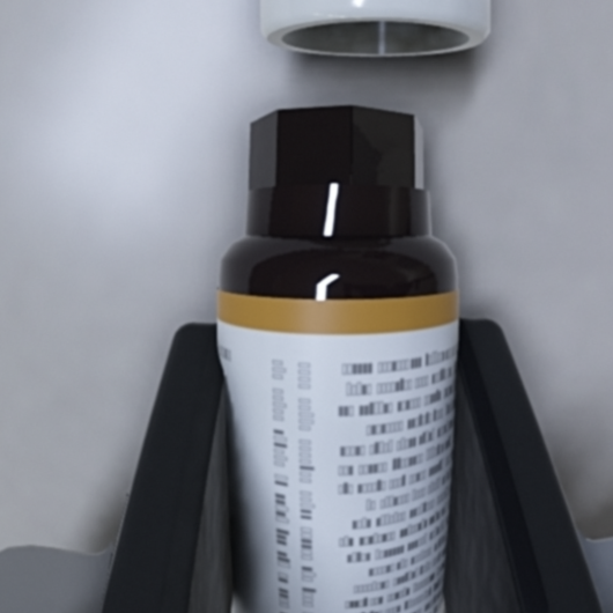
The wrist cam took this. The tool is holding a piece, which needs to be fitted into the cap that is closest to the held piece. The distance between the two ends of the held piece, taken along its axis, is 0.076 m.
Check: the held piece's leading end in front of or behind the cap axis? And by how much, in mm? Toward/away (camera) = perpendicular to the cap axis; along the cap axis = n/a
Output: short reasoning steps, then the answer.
Leading end at (338, 124), cap at (375, 40)
Gap along the axis ≈ 8.4 mm
Pushed straight in, it lands at (338, 44)
Its miss has a component of 4.4 px away from the viewer
Scale that way ≈ 1.71 px/mm
Offset = 4.4 / 1.71 = 2.6 mm
Answer: behind, 2.6 mm
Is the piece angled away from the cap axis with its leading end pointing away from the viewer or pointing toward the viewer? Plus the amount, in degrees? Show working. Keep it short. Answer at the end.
If it were straight, the piece would be seen about 88° from end-on
It's seen about 78° from end-on
Its back end leans 88 - 78 = 10° toward the viewer, so its leading end points away from the viewer
Answer: away, 10 degrees
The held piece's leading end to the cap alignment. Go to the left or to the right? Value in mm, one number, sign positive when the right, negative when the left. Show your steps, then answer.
Leading end at (338, 124), cap at (375, 40)
Gap along the axis ≈ 8.4 mm
Pushed straight in, it lands at (338, 44)
Its miss has a component of 37.4 px to the left
Scale that way ≈ 9.9 px/mm
Offset = 37.4 / 9.9 = 3.8 mm
Answer: 3.8
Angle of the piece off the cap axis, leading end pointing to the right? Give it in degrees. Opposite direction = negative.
0
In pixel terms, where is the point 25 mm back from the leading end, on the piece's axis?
(337, 369)
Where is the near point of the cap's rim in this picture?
(379, 20)
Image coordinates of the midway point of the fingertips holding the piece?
(335, 384)
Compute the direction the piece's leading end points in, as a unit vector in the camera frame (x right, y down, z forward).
[0.00, -1.00, 0.10]
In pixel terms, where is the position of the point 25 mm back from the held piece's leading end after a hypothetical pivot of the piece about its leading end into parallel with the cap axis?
(337, 357)
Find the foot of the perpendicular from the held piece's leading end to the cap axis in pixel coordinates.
(375, 124)
